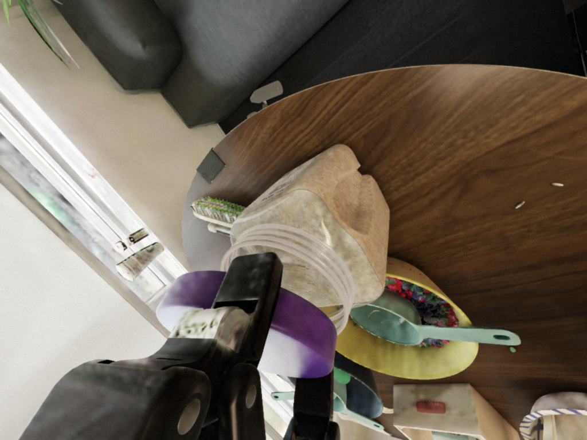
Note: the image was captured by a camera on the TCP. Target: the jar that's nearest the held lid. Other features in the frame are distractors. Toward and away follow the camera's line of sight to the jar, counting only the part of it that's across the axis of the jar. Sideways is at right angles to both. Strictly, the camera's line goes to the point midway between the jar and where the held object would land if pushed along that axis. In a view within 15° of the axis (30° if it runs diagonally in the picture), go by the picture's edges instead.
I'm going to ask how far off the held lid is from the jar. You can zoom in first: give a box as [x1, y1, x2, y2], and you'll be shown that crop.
[130, 150, 390, 410]
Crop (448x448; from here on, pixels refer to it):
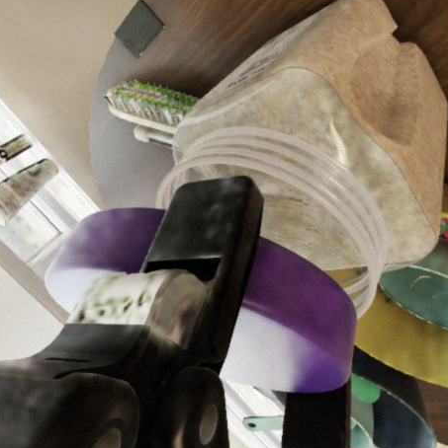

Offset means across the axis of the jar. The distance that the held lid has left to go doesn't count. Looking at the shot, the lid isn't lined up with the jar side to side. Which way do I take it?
Right

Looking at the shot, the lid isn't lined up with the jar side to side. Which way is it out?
Left

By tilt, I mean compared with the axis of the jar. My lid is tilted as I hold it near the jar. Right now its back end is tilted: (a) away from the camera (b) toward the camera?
a

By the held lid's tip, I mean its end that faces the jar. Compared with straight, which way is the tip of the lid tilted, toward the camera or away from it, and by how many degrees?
Toward the camera, 6.6°
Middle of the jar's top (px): (254, 256)
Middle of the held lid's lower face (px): (211, 289)
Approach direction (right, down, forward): [0.37, -0.51, 0.77]
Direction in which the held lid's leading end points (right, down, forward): [0.23, -0.68, 0.70]
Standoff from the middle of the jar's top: 18 mm
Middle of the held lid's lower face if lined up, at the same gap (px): (231, 299)
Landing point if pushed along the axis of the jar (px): (236, 247)
